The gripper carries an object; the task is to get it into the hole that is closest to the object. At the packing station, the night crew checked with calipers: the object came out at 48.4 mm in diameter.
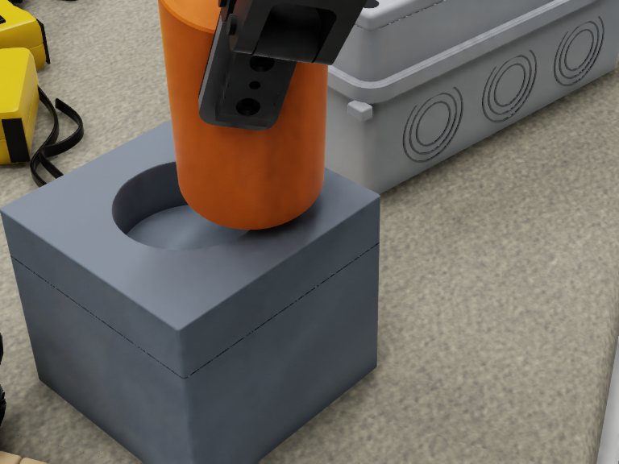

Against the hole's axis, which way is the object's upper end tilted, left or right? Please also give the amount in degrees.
1° right

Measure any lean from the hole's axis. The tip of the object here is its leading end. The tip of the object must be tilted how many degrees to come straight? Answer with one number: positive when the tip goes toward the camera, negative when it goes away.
+13°

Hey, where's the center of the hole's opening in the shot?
(190, 201)

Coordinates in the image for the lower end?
(251, 175)

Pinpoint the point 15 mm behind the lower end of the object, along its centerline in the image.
(250, 143)

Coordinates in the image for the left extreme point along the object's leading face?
(178, 180)

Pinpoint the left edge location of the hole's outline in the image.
(111, 208)

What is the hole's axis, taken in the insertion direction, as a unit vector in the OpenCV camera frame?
[0.02, 0.80, 0.60]

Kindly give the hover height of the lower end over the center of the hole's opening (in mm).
9.9

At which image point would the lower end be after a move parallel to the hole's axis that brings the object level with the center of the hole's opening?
(252, 199)
